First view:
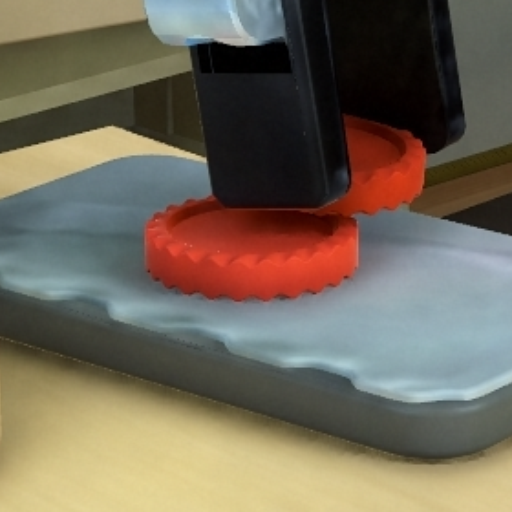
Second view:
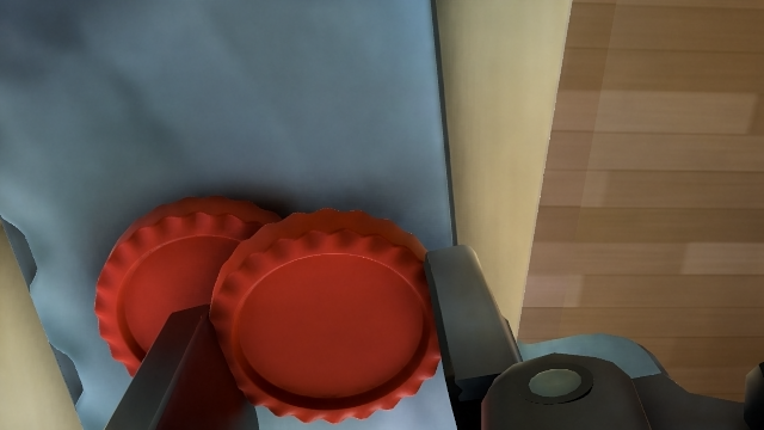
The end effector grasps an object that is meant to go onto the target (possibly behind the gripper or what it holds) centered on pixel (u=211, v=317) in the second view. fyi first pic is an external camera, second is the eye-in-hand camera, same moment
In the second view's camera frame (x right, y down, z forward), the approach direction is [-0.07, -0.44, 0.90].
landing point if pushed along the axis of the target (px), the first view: [319, 195]
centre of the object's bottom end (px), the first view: [319, 181]
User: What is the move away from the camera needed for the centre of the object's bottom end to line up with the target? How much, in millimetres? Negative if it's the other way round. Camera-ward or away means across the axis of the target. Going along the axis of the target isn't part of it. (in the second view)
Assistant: 5
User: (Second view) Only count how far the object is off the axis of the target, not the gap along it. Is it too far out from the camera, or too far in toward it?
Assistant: Too far in toward the camera, 5 mm.
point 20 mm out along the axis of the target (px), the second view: [188, 413]
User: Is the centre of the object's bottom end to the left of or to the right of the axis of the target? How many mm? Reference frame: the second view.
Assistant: right, 16 mm
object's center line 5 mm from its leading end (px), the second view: [331, 330]
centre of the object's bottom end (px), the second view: [330, 307]
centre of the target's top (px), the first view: [251, 223]
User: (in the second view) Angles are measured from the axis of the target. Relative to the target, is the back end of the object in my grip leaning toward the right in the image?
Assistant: Yes
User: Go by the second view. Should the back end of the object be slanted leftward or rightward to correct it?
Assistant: It should be slanted leftward.
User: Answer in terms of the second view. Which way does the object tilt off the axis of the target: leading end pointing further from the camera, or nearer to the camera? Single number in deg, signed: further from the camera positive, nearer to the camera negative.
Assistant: -4
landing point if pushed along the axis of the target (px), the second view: [330, 298]
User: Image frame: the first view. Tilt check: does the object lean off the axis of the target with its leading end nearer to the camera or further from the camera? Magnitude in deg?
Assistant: further, 2°
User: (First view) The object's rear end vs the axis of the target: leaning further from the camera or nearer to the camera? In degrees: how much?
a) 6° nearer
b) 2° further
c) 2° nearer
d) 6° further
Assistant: c
